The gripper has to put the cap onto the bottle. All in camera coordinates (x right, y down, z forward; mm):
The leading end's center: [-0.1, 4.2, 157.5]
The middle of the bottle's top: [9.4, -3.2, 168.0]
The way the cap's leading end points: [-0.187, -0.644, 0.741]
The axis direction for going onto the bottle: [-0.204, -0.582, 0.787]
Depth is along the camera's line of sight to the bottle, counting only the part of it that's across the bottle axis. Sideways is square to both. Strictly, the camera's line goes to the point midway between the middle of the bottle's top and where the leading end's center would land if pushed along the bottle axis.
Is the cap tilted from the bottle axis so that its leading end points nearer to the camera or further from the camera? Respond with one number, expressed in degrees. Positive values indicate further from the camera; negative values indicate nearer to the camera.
-4
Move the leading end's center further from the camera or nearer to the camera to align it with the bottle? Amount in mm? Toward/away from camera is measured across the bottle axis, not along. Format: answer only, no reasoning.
4 mm further
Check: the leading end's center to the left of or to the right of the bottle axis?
left
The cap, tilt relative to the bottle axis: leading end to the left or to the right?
right
